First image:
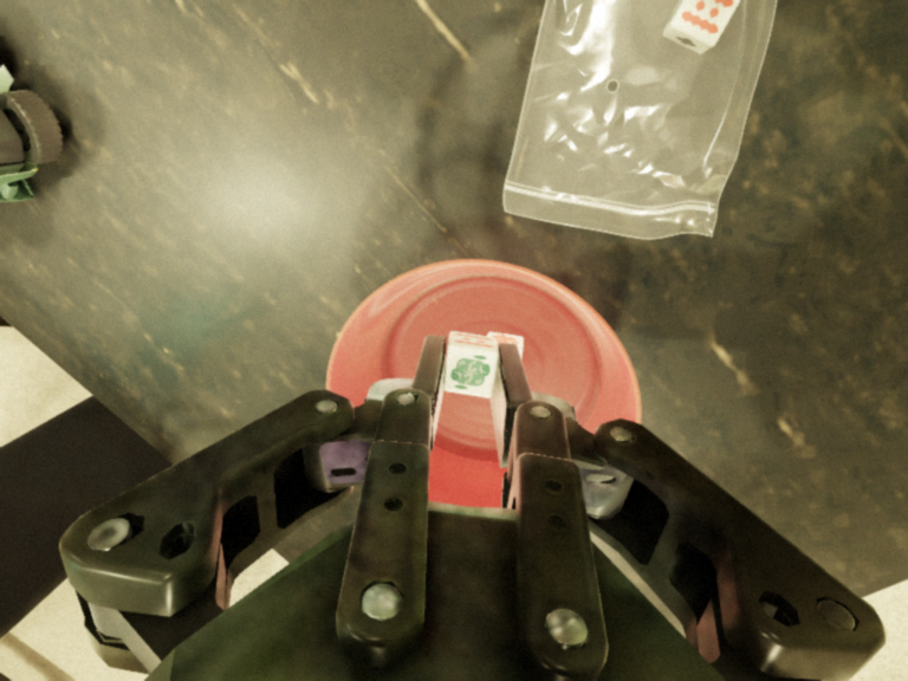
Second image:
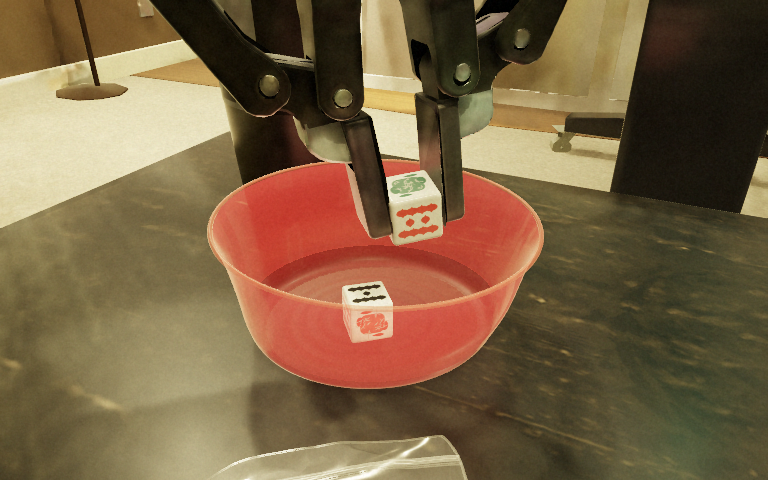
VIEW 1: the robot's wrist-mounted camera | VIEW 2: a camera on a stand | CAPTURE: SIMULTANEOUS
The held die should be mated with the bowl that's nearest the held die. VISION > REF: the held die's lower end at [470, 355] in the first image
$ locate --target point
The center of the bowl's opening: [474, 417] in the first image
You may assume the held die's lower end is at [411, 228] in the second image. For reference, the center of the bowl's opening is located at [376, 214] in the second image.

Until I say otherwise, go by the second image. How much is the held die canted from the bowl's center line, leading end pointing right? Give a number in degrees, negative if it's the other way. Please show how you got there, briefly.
Leading end at [411, 228]
10 mm back along its center line: [409, 202]
If it were straight, that would be at [412, 199]
The difference has a component of 3.2 px left
At about 3.23 px/mm, that's 3.2 / 3.23 = 1.0 mm
Its back end leans asin(1.0 / 10) = 6° that way, so its leading end points right
Answer: 6
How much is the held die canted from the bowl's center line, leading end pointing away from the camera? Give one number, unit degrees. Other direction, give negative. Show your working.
If it were straight, the held die would be seen about 63° from end-on
It's seen about 55° from end-on
Its back end leans 63 - 55 = 8° towards the camera, so its leading end points away from the camera
Answer: 8
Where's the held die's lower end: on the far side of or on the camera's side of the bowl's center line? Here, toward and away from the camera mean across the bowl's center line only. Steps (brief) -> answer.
The second image: leading end at [411, 228], bowl at [376, 214]
The first image: leading end at [470, 355], bowl at [474, 417]
Let g be the gap along the axis, d the offset away from the second image's camera, and s the offset to the right in the second image
s ≈ 12.0 mm
In the second image it looks -4.2 mm out along the axis: 0.9 g + 0.43 d - 0.01 s = -4.2
In the first image it looks -19.6 mm out along the axis: 0.52 g + 0.84 d - 0.16 s = -19.6
Solving: g = 7.8 mm, d = -25.9 mm
Answer: Camera's side
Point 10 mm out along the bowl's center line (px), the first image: [470, 431]
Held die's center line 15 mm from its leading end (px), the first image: [470, 370]
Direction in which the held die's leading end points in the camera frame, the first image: [0.02, -0.28, 0.96]
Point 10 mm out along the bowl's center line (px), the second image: [377, 189]
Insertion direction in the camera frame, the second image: [-0.02, 0.88, 0.47]
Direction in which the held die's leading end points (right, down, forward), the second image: [0.09, 0.80, 0.59]
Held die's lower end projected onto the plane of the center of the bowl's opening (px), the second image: [410, 250]
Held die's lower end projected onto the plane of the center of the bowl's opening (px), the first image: [473, 347]
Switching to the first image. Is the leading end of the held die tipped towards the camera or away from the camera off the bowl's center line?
Away
